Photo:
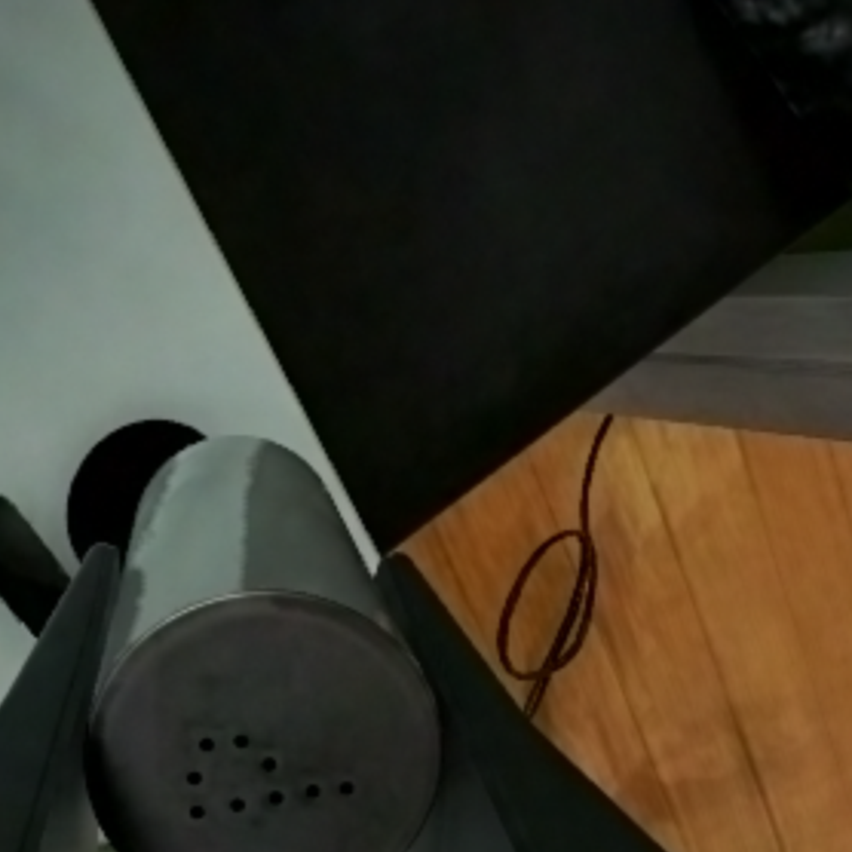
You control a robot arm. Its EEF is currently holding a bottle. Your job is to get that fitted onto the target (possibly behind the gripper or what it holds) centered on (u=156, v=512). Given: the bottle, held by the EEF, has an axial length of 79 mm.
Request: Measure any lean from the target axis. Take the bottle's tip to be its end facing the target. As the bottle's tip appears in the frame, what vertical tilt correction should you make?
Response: Tip tilted down

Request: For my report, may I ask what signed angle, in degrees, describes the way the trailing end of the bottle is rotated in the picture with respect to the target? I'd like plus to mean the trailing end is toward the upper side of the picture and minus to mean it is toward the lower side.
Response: -13°

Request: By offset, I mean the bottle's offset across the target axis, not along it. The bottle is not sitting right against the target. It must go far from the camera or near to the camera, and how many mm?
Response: Near to the camera, by 1.7 mm.

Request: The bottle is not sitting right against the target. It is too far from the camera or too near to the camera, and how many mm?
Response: Too far from the camera, by 1.7 mm.

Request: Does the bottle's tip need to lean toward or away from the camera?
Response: It needs to lean toward the camera.

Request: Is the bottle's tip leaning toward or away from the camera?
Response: It's leaning away from the camera.

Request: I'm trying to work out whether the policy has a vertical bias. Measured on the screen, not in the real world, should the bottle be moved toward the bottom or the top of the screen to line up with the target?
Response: Bottom

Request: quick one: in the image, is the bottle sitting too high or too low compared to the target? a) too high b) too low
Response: a
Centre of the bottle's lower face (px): (236, 536)
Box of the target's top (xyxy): [69, 420, 237, 600]
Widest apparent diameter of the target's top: 185 px
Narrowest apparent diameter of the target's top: 167 px
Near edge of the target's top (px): (74, 479)
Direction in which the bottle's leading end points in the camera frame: [-0.03, -0.28, 0.96]
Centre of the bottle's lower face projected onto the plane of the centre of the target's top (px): (166, 509)
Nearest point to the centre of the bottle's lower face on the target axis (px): (225, 539)
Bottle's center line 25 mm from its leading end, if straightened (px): (318, 568)
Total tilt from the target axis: 25°
